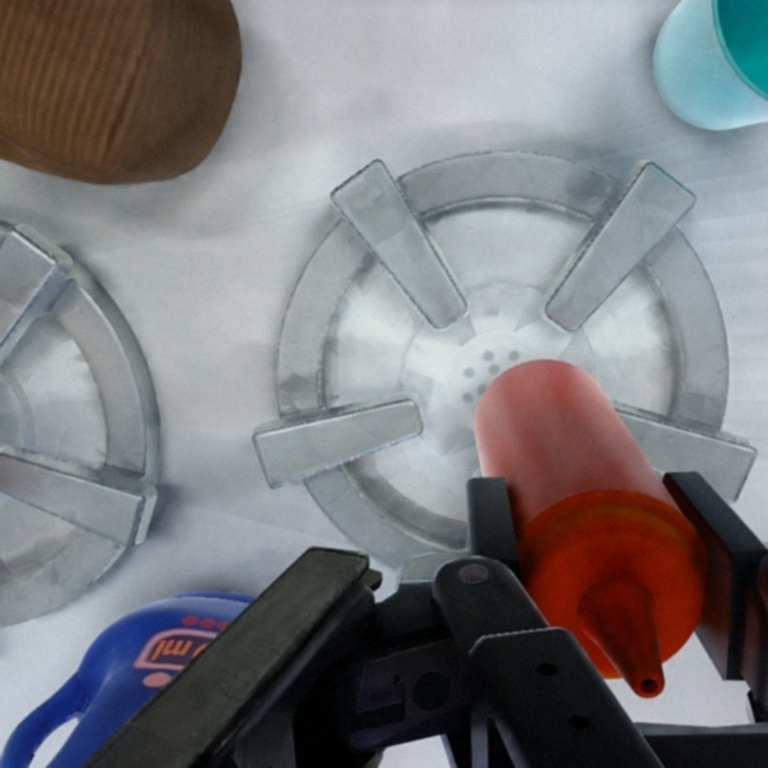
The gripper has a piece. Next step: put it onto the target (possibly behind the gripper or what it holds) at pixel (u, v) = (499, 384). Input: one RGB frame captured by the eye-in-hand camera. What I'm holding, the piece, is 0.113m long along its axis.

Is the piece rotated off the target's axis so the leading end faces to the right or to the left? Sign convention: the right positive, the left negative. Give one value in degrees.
0
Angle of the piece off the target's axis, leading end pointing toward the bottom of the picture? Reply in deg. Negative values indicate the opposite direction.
-6
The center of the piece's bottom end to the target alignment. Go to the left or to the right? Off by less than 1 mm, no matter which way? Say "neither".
Left
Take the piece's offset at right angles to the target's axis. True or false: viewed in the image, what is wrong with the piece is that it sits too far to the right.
True
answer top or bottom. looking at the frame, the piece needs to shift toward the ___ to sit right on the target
top
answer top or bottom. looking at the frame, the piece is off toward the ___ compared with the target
bottom
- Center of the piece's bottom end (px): (541, 422)
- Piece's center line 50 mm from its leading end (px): (571, 500)
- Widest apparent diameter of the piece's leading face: 136 px
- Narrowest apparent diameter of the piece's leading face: 125 px
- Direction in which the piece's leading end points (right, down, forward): [0.05, -0.28, 0.96]
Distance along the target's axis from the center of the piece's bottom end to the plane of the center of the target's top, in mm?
Hard to tell from nearly end-on: about 3 to 28 mm. A look from the side would settle it.
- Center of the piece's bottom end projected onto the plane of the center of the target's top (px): (533, 408)
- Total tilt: 6 degrees
